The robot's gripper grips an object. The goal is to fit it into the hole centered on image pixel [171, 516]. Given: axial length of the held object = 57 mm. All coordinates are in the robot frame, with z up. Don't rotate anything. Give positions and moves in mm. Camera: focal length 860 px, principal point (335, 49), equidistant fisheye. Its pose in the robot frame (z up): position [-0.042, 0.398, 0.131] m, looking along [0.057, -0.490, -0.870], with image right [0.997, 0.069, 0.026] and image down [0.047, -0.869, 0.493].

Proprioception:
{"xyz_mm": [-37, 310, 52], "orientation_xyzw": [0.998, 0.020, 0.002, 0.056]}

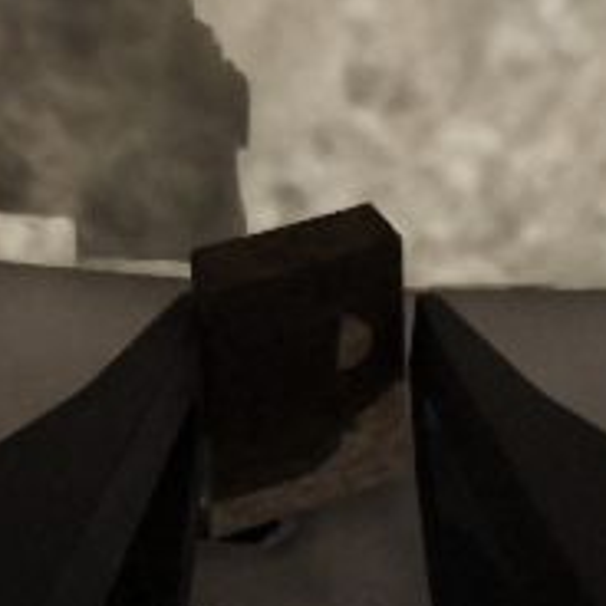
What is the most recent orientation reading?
[0.998, 0.020, 0.002, 0.056]
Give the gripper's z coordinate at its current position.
52
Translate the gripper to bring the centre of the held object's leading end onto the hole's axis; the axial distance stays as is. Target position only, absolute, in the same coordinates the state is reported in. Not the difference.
[-60, 310, 53]
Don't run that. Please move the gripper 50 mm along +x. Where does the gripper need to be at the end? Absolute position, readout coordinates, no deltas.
[13, 310, 52]
